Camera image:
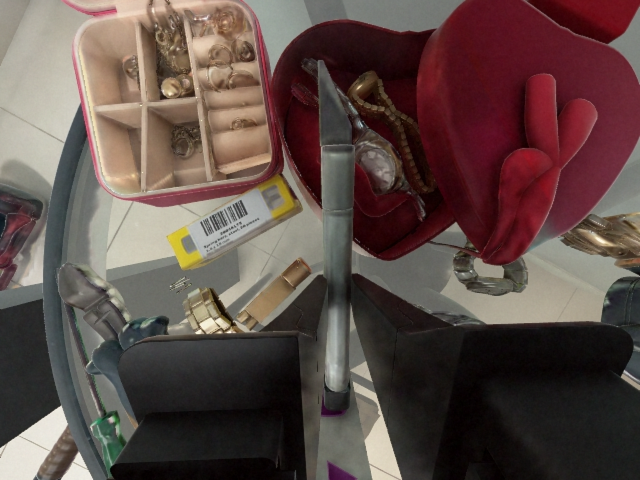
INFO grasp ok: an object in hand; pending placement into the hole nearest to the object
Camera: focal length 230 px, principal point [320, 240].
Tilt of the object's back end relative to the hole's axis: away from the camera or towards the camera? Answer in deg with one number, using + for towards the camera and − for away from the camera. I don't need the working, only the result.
-1
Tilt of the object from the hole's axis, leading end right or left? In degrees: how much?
1° left
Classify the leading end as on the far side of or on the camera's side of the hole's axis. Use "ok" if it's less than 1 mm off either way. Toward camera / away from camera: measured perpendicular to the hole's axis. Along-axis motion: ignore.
ok
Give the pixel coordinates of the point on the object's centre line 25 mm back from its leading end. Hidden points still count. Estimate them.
[336, 366]
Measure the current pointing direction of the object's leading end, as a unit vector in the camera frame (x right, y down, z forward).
[0.02, 0.94, 0.33]
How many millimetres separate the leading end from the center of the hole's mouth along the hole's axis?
1.8 mm
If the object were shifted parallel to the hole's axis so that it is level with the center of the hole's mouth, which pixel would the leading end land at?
[336, 401]
